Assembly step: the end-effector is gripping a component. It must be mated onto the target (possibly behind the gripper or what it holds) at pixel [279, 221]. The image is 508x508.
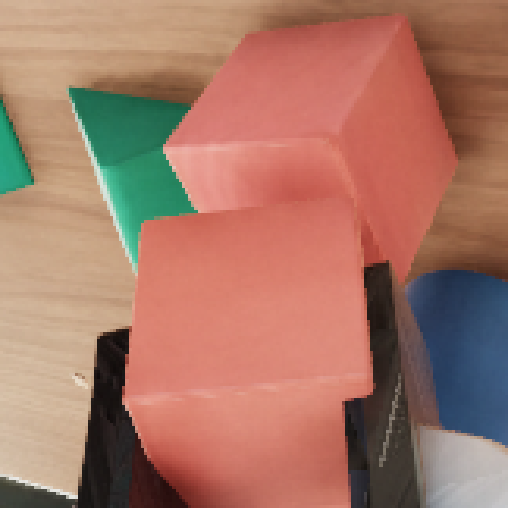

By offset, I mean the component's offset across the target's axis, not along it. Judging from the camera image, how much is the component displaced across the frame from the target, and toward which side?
2.0 mm toward the right
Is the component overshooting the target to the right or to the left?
right
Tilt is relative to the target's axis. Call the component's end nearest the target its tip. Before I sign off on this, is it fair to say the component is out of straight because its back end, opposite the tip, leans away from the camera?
No
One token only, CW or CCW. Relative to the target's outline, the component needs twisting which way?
CCW
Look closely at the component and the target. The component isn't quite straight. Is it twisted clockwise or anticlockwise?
clockwise
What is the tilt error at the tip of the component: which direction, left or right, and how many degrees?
Left, 23.3°
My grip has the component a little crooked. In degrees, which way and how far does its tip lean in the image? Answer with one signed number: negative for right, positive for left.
23.3°
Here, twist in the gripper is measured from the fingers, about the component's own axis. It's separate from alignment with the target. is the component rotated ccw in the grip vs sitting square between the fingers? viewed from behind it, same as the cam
no
